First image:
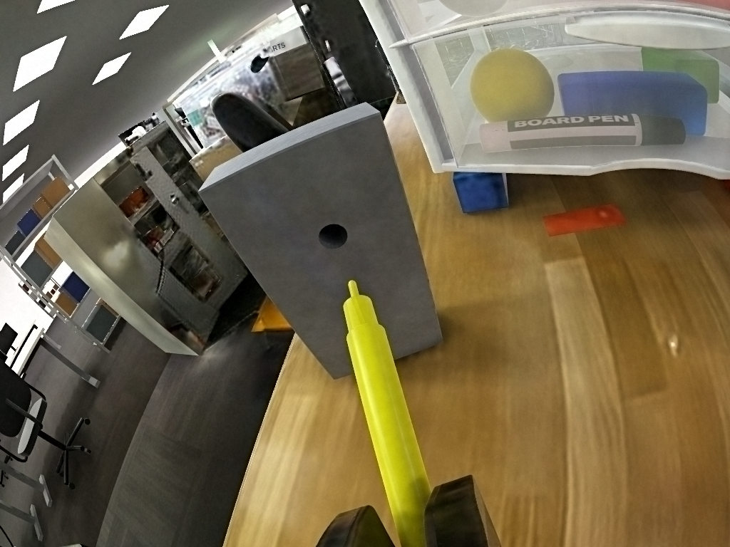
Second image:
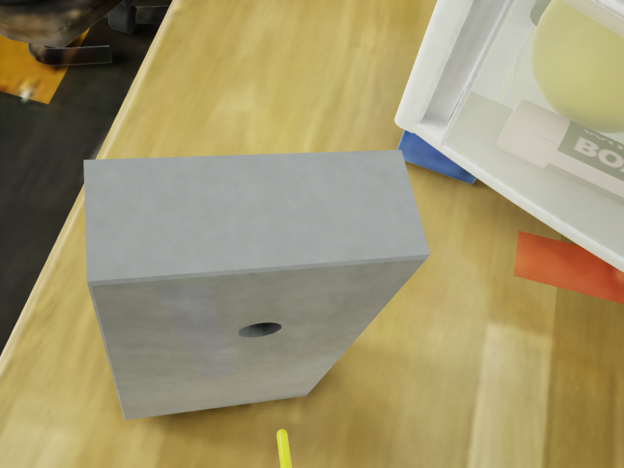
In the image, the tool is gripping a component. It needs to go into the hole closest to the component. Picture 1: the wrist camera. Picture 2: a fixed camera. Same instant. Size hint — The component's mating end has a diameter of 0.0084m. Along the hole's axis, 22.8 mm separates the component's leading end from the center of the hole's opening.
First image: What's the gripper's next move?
Swing the component's tail end 7° closer to the camera, pivoting on its leading end. Move the component 3 mm left and 3 mm closer to the camera. Then push it straight in.
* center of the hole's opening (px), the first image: x=333, y=236
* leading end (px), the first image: x=351, y=281
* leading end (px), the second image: x=281, y=429
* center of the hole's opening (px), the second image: x=259, y=330
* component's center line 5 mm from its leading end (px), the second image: x=284, y=451
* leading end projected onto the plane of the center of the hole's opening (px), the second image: x=267, y=334
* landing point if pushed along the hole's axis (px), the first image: x=342, y=242
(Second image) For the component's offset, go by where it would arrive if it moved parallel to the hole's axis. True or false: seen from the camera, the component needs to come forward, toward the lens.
True
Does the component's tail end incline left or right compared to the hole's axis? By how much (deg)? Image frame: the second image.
left, 1°
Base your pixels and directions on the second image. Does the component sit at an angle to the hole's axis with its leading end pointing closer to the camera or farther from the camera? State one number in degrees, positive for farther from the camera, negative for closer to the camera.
-7
